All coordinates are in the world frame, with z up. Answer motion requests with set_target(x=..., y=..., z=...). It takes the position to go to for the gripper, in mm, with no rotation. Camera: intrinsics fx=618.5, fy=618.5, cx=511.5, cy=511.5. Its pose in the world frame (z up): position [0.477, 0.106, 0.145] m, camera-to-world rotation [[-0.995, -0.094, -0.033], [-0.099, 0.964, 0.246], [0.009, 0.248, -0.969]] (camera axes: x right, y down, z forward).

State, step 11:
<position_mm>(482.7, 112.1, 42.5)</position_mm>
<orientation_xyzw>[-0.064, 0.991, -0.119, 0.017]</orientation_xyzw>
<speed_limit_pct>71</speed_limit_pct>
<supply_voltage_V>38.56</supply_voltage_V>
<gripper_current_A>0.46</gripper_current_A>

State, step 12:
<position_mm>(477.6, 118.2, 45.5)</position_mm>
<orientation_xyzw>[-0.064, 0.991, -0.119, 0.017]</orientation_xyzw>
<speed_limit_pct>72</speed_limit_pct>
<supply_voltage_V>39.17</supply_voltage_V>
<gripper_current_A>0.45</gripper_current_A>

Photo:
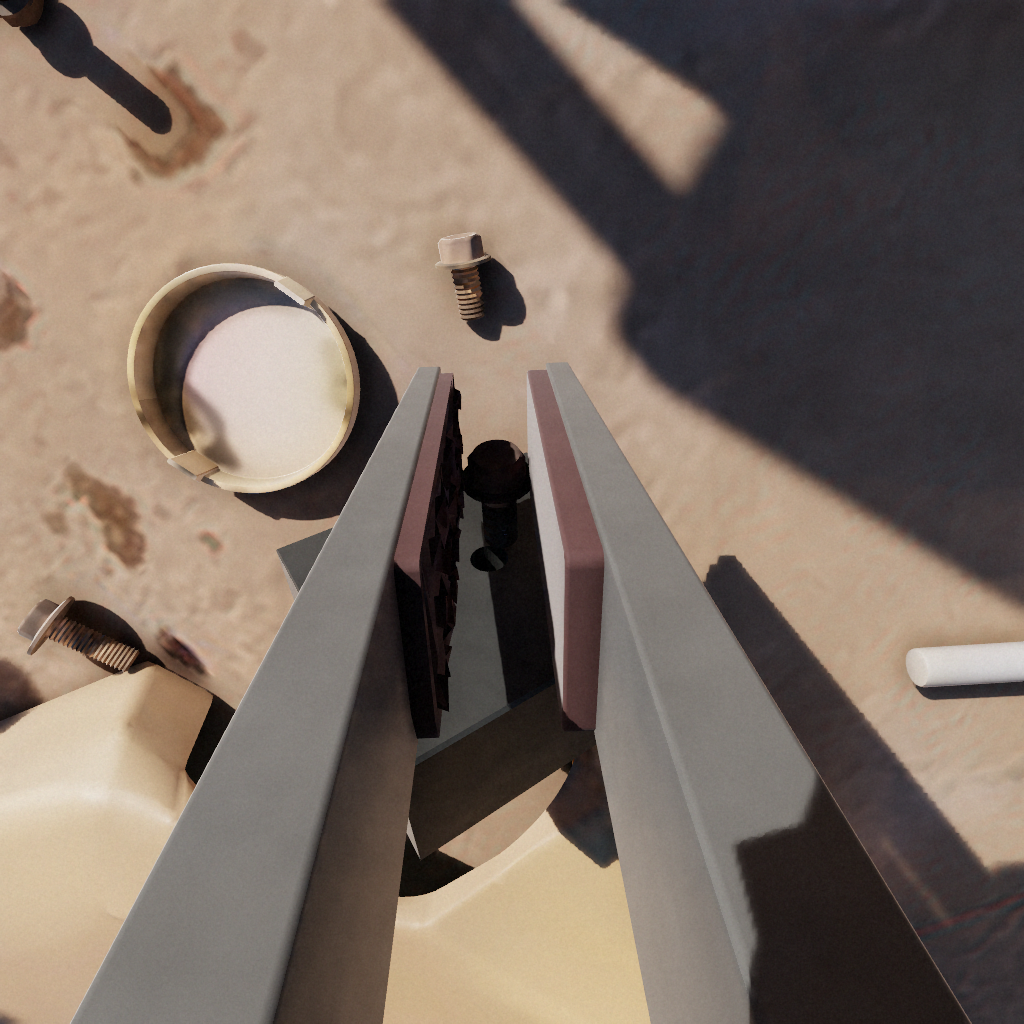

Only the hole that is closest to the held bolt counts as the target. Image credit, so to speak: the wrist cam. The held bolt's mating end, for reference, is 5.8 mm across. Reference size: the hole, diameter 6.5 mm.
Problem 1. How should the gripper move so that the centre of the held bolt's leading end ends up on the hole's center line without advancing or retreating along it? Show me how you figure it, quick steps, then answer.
Now at (477.6, 118.2, 45.5)
Move by (2.1, 1.2, 2.1)
x: 477.6 + 2.1 = 479.7
y: 118.2 + 1.2 = 119.4
z: 45.5 + 2.1 = 47.6
Answer: set_target(x=479.7, y=119.4, z=47.6)
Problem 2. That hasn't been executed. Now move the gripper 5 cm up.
set_target(x=477.6, y=118.2, z=95.5)
